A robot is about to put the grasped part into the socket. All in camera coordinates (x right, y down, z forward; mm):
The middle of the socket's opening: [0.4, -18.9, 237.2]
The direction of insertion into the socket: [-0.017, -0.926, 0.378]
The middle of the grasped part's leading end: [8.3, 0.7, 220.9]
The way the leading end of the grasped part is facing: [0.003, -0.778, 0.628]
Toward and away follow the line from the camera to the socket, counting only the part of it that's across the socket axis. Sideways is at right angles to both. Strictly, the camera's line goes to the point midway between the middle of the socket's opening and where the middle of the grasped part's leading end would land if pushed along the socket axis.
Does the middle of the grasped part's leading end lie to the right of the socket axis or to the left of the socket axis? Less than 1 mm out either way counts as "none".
Right
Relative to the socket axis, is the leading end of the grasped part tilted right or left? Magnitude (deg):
1° right
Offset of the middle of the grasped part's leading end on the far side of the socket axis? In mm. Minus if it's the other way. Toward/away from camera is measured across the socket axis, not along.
-7.5
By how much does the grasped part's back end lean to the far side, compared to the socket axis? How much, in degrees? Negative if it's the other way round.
-17
